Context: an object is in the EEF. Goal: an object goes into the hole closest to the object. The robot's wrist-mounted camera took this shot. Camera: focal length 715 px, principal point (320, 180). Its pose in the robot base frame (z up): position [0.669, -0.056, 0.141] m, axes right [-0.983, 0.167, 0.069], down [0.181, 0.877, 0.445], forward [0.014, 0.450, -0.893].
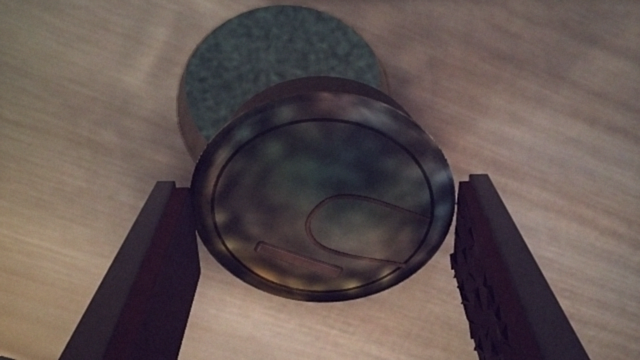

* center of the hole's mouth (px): (284, 112)
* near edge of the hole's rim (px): (270, 5)
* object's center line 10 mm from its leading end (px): (321, 199)
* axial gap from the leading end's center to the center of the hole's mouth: 11.6 mm
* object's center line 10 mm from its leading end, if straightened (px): (325, 191)
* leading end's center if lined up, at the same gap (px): (286, 133)
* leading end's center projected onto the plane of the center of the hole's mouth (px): (317, 145)
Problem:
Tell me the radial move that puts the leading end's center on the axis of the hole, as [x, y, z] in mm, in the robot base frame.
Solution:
[5.4, -8.9, 0.0]
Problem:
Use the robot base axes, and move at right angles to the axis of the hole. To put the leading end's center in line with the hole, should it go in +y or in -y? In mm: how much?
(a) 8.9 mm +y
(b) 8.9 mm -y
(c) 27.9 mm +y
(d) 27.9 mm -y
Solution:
b
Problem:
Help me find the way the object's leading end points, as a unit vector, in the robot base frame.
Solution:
[-0.10, -0.16, -0.98]
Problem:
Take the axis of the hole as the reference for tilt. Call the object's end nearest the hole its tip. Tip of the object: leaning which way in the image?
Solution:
Right
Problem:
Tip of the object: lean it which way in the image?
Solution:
Left
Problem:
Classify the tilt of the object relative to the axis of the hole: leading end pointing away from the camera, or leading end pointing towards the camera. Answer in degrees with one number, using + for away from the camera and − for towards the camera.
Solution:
-9.4
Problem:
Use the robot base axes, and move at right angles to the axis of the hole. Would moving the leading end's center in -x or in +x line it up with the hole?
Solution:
+x
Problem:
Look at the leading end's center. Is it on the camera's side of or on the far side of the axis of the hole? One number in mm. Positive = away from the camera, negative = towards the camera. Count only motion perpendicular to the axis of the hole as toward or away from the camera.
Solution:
8.6
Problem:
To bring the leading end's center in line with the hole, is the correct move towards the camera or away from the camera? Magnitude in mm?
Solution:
8.6 mm towards
